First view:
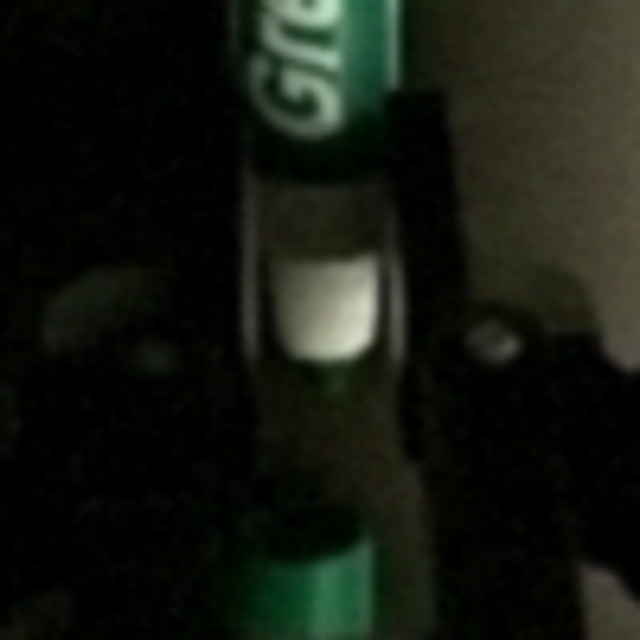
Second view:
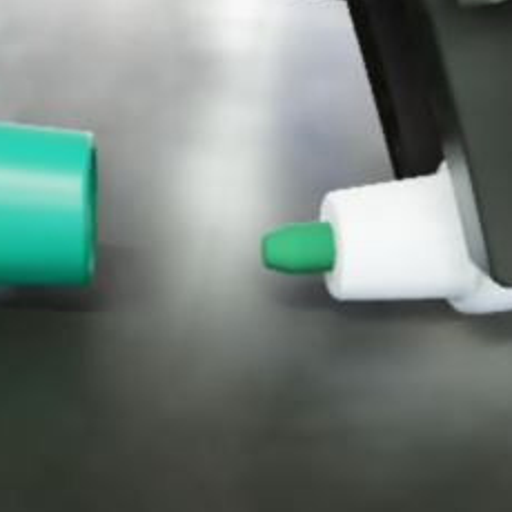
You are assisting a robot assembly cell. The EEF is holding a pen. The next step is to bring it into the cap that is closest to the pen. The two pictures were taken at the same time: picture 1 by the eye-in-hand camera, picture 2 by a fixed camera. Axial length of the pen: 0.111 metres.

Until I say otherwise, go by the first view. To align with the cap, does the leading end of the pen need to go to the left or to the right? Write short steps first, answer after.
Leading end at [328, 389], cap at [301, 529]
Gap along the axis ≈ 17.4 mm
Pushed straight in, it lands at [329, 516]
Its miss has a component of 28.8 px to the right
Scale that way ≈ 8.19 px/mm
Offset = 28.8 / 8.19 = 3.5 mm
Answer: left
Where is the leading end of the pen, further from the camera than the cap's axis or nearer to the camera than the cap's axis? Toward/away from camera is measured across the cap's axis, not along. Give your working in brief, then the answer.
The first view: leading end at [328, 389], cap at [301, 529]
The second view: leading end at [262, 251], cap at [92, 208]
Let g be the gap along the axis, d the offset away from the first view's camera, and s the offset to the right in the first view
s ≈ 3.5 mm
In the first view it looks 16.6 mm out along the axis: 0.87 g + 0.5 d = 16.6
In the second view it looks 3.8 mm across the axis (down is positive): 0.97 d + 0.23 s = 3.8
Solving: g = 17.3 mm, d = 3.1 mm
Answer: further
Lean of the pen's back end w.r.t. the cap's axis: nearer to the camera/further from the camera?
nearer
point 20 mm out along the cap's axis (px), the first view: [298, 381]
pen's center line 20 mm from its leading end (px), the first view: [322, 239]
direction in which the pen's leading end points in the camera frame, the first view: [-0.02, 0.88, 0.47]
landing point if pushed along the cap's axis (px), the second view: [88, 246]
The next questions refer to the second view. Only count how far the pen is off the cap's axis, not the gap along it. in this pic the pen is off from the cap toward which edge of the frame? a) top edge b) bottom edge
b
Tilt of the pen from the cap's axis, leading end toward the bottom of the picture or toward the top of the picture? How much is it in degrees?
5 degrees down
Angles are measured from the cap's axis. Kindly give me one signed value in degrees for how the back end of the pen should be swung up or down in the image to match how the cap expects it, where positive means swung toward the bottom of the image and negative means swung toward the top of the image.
+5°
